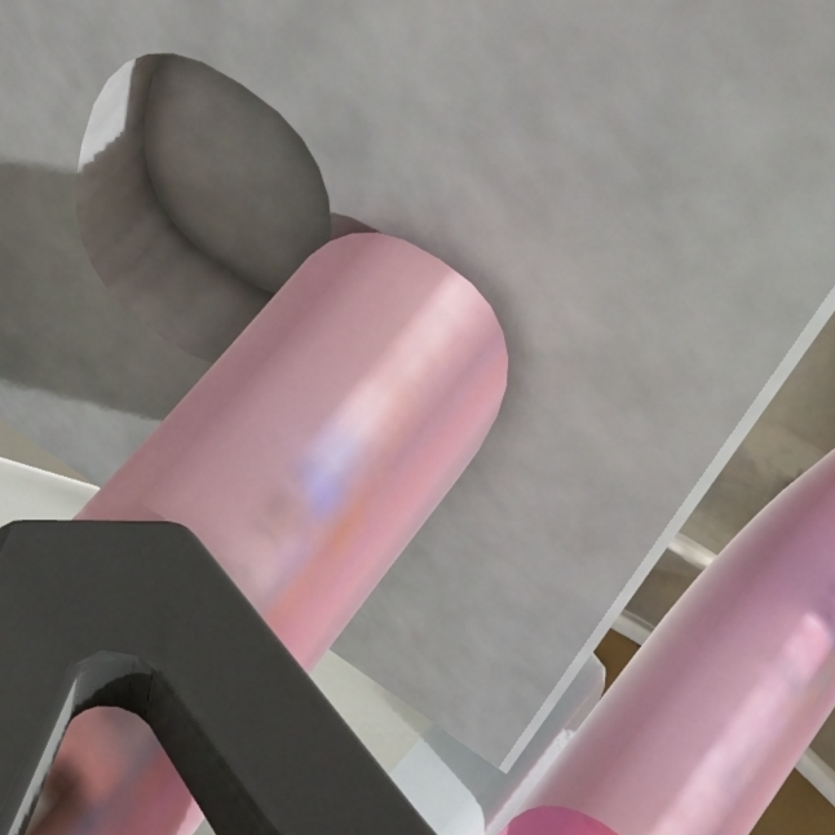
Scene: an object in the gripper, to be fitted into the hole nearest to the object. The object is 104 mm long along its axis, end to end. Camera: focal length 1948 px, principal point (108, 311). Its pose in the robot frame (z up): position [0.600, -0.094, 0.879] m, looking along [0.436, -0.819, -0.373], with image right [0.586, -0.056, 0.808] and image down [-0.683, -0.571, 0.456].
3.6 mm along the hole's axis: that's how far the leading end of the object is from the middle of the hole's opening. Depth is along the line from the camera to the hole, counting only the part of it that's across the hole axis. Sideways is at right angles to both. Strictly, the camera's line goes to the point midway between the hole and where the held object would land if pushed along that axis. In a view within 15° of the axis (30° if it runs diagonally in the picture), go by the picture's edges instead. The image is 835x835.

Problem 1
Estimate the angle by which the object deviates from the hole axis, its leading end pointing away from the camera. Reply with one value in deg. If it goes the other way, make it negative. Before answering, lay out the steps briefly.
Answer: Leading end at (374, 379)
50 mm back along its center line: (67, 749)
If it were straight, that would be at (48, 772)
The difference has a component of 26.8 px towards the camera
At about 5.04 px/mm, that's 26.8 / 5.04 = 5.3 mm
Its back end leans asin(5.3 / 50) = 6° that way, so its leading end points away from the camera
Answer: 6
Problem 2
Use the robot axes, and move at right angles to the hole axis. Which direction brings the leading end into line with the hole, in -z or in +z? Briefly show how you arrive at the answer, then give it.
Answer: Move right ≈ -22.6 mm, along [-0.05, -0.37, 0.93]
Move away from the camera ≈ 4.9 mm, along [-0.13, -0.92, -0.38]
z: -22.6 × 0.93 + 4.9 × -0.38 = -22.9 mm
Answer: -z
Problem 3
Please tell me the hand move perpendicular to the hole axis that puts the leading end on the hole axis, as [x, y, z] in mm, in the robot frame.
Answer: [0.5, 4.0, -22.8]
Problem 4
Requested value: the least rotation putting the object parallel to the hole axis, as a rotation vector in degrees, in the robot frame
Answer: [0, -2, 6]
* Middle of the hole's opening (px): (196, 219)
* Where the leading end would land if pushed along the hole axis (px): (394, 356)
